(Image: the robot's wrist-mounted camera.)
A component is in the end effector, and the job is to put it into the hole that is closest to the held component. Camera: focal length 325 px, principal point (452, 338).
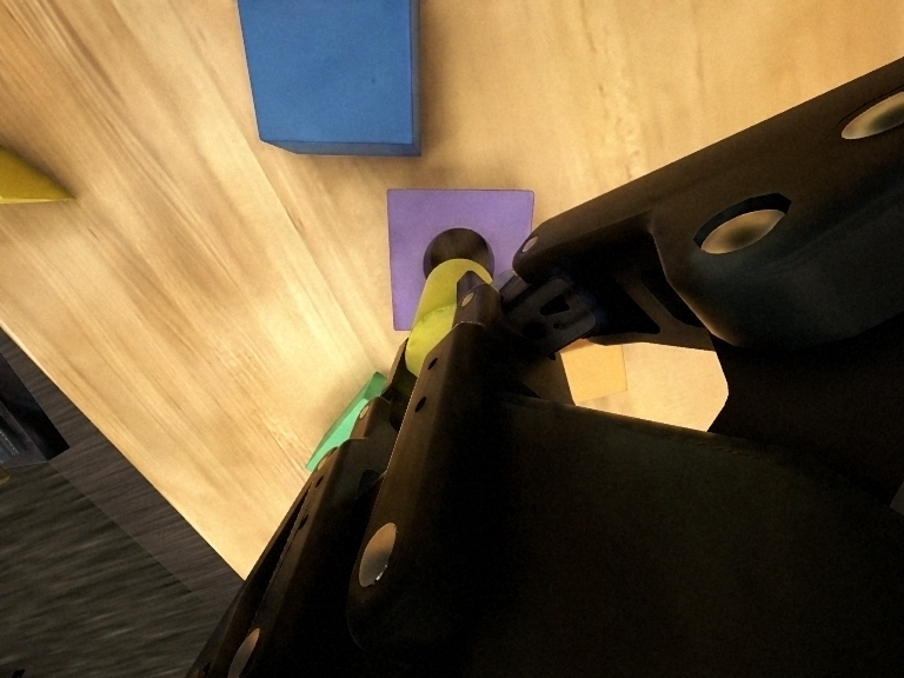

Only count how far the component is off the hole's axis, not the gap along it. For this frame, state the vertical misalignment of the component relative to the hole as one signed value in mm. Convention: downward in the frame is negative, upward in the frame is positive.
-14.1 mm
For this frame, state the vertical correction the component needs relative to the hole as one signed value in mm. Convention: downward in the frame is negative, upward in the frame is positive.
+14.1 mm
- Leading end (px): (459, 293)
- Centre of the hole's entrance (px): (459, 265)
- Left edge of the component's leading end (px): (424, 293)
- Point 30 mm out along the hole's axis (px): (459, 275)
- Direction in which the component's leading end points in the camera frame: [0.02, -0.42, 0.91]
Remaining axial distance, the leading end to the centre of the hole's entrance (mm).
Can't tell exactly when looking along the axis: probably 0 to 19 mm. A side view would help.
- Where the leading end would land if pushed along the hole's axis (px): (459, 291)
